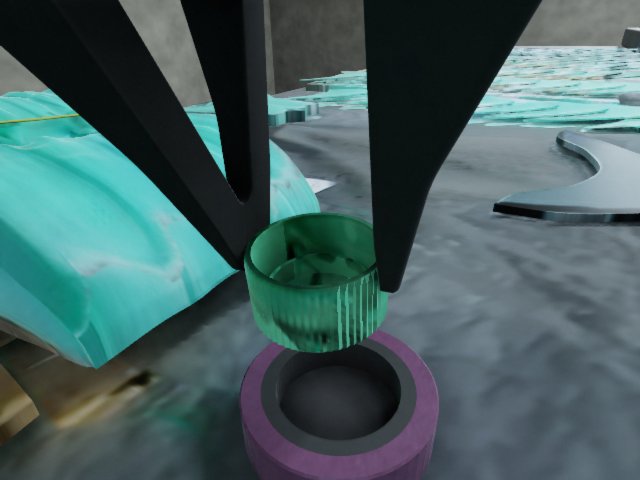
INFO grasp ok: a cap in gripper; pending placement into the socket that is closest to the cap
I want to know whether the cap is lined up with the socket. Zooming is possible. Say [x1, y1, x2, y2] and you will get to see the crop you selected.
[210, 160, 530, 480]
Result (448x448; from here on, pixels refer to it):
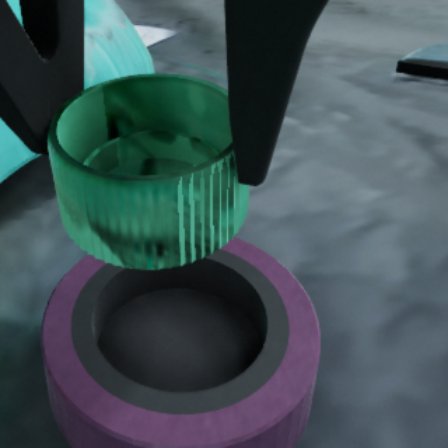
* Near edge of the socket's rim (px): (181, 392)
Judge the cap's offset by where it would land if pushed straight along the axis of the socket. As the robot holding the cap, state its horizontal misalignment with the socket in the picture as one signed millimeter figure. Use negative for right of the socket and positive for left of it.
+4.3 mm
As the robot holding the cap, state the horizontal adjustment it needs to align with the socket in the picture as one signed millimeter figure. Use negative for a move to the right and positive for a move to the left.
-4.3 mm
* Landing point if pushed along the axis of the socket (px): (157, 320)
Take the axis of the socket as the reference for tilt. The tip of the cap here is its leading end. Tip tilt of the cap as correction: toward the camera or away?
As correction, the tip should be tilted 4° toward the camera.
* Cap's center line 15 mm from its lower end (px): (149, 130)
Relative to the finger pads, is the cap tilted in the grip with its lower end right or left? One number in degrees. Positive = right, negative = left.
0
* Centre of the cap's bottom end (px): (154, 203)
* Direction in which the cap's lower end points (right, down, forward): [0.06, 0.85, 0.52]
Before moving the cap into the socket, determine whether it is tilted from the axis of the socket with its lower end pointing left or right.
Right
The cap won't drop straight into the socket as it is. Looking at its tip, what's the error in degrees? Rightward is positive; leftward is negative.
+2°
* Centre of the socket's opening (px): (179, 314)
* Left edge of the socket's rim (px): (92, 314)
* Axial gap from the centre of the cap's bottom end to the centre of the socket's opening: 27.8 mm
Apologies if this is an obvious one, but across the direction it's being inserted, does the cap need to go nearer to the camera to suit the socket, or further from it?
further
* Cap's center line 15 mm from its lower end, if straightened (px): (152, 126)
